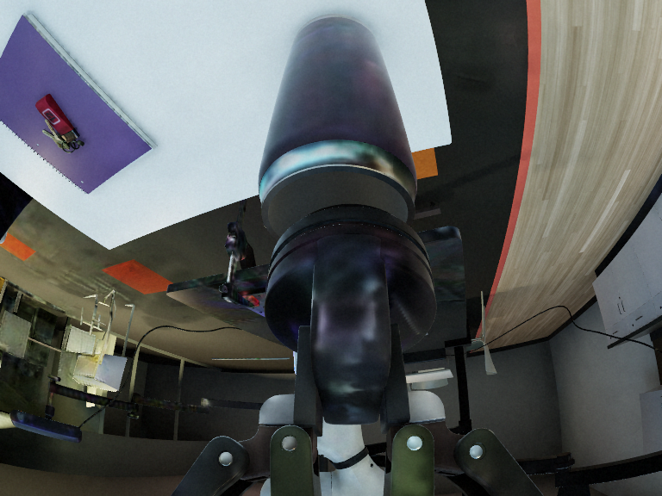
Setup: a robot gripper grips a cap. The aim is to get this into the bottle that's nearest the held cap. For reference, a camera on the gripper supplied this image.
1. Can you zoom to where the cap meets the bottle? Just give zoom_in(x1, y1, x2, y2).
zoom_in(180, 80, 580, 480)
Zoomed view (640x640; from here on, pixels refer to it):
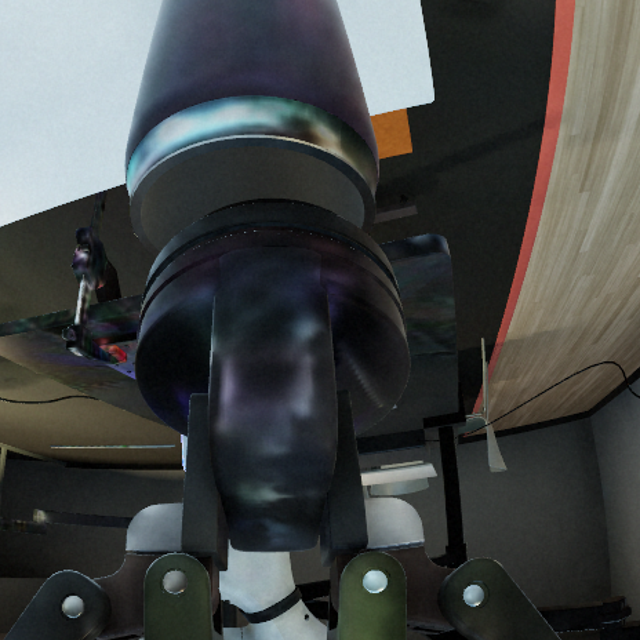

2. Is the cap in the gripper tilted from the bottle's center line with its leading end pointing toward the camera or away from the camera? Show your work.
If it were straight, the cap would be seen about 63° from end-on
It's seen about 42° from end-on
Its tail end leans 63 - 42 = 21° toward the camera, so its leading end points away from the camera
Answer: Away

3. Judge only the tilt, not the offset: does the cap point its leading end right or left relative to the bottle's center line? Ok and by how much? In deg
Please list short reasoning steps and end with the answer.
Leading end at [271, 292]
50 mm back along its center line: [273, 428]
If it were straight, that would be at [275, 451]
The difference has a component of 2.7 px left
At about 3.82 px/mm, that's 2.7 / 3.82 = 0.7 mm
Its tail end leans asin(0.7 / 50) = 1° that way, so its leading end points right
Answer: 1° right

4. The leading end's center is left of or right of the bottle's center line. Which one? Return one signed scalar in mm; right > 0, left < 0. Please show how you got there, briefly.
Leading end at [271, 292], bottle at [252, 224]
Gap along the axis ≈ 17.3 mm
Pushed straight in, it lands at [269, 246]
Its miss has a component of 16.1 px right
Scale that way ≈ 3.09 px/mm
Offset = 16.1 / 3.09 = 5.2 mm
Answer: 5.2

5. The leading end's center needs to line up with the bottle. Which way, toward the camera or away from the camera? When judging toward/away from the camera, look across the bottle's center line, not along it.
Toward
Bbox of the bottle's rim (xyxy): [141, 146, 364, 279]
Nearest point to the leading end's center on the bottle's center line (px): [253, 273]
